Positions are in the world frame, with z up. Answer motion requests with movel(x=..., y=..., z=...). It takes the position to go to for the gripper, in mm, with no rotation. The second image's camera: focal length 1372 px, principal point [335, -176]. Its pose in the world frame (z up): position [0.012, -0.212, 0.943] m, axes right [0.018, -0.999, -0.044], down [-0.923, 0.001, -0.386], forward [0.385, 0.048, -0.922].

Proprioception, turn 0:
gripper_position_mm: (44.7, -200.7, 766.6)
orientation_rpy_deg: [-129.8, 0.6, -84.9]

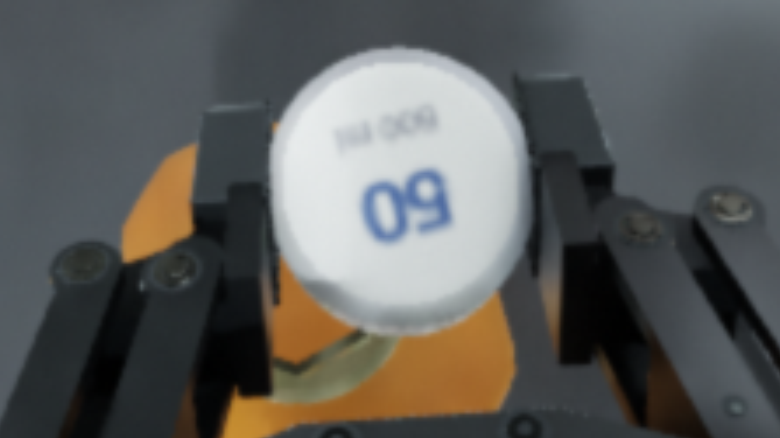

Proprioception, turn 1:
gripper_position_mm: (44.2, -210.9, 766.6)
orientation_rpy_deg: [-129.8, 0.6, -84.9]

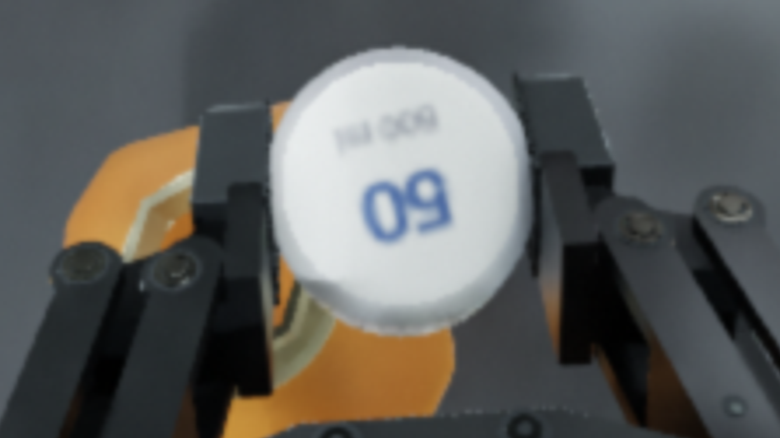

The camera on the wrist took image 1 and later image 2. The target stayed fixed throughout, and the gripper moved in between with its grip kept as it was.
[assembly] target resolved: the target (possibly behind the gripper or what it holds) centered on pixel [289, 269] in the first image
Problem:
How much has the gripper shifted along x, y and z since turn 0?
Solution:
(-0.5, -10.2, 0.0)
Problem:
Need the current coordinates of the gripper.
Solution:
(44.2, -210.9, 766.6)
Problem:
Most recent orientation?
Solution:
[-129.8, 0.6, -84.9]
